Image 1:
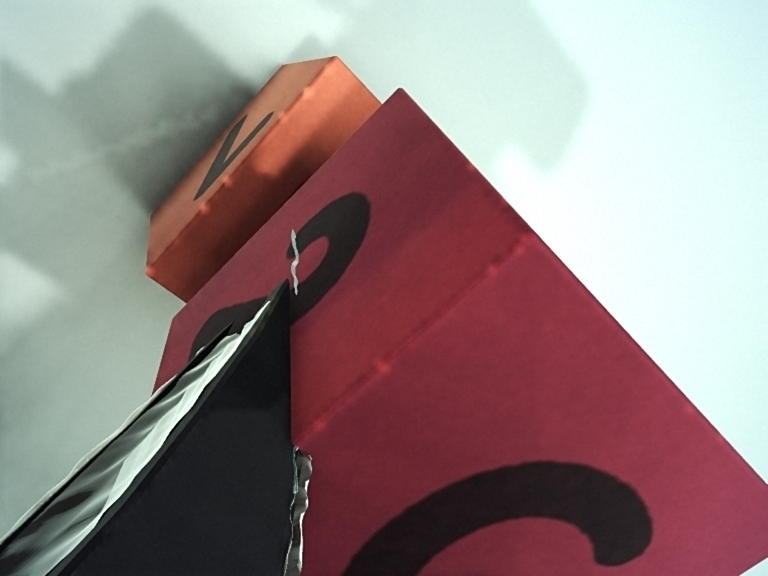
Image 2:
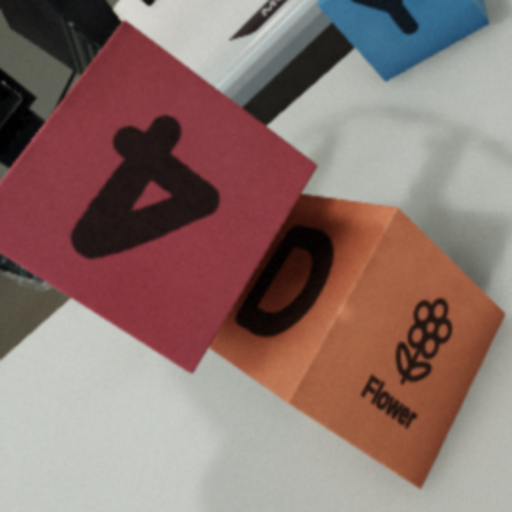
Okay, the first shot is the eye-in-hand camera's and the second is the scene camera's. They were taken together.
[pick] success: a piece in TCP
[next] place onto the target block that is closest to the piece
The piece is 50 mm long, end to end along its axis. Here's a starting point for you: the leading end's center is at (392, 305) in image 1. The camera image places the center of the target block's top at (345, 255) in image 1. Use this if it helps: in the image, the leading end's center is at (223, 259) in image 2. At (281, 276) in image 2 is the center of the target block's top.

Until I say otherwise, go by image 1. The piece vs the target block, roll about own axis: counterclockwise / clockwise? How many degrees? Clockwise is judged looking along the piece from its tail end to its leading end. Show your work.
Across its leading end, its midline runs from (290, 398) to (507, 201)
Matched to the target block, that would run from (289, 397) to (508, 202)
So it's rolled about 1° counterclockwise
So: Counterclockwise, 1 deg
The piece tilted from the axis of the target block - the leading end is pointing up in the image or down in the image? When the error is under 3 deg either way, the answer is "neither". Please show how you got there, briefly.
Leading end at (392, 305)
50 mm back along its center line: (481, 571)
If it were straight, that would be at (576, 481)
The difference has a component of 81.2 px down in the image
At about 8.86 px/mm, that's 81.2 / 8.86 = 9.2 mm
Its tail end leans asin(9.2 / 50) = 11° that way, so its leading end points up in the image
So: Up
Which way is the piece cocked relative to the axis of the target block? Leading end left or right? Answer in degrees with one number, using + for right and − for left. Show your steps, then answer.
Leading end at (392, 305)
50 mm back along its center line: (481, 571)
If it were straight, that would be at (576, 481)
The difference has a component of 80.8 px left
At about 9.64 px/mm, that's 80.8 / 9.64 = 8.4 mm
Its tail end leans asin(8.4 / 50) = 10° that way, so its leading end points right
So: 10
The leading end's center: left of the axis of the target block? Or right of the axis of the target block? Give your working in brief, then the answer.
Leading end at (392, 305), target block at (345, 255)
Gap along the axis ≈ 16.8 mm
Pushed straight on, it lands at (362, 276)
Its miss has a component of 17.4 px right
Scale that way ≈ 5.13 px/mm
Offset = 17.4 / 5.13 = 3.4 mm
So: Right
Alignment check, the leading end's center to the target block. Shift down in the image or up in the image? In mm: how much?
Up, 4.5 mm
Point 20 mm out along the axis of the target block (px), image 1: (379, 287)
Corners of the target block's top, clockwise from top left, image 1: (336, 52), (512, 240), (351, 422), (142, 274)
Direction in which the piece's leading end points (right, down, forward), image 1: [-0.16, -0.48, 0.86]
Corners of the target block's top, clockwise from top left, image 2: (278, 189), (399, 205), (287, 404), (186, 333)
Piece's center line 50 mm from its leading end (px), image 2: (48, 139)
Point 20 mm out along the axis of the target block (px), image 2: (228, 234)
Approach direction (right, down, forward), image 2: [0.70, 0.59, 0.41]
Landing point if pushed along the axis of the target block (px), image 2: (268, 294)
